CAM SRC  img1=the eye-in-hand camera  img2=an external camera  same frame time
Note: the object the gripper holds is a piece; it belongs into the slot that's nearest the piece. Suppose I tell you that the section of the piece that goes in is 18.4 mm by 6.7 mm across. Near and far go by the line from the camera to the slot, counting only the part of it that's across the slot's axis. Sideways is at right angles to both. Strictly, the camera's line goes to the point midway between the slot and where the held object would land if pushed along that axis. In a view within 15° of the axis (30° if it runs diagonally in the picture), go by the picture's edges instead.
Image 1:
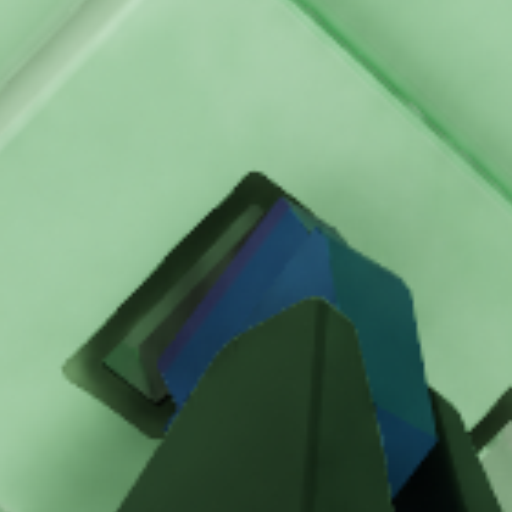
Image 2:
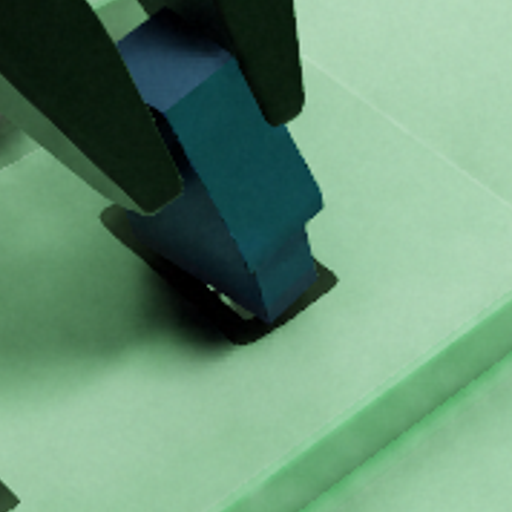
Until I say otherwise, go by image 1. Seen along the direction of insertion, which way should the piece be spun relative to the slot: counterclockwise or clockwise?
It should be spun clockwise.
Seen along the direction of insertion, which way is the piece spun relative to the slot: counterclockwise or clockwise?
It's spun counterclockwise.
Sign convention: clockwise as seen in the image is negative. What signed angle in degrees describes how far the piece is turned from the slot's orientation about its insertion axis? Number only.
8
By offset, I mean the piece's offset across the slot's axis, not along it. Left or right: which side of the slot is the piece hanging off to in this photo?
right
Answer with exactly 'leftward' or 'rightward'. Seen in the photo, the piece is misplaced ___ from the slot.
rightward
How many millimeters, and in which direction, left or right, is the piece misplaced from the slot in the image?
3.5 mm, right
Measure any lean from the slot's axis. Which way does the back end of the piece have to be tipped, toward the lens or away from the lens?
Toward the lens
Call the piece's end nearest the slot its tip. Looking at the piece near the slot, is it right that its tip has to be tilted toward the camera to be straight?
No
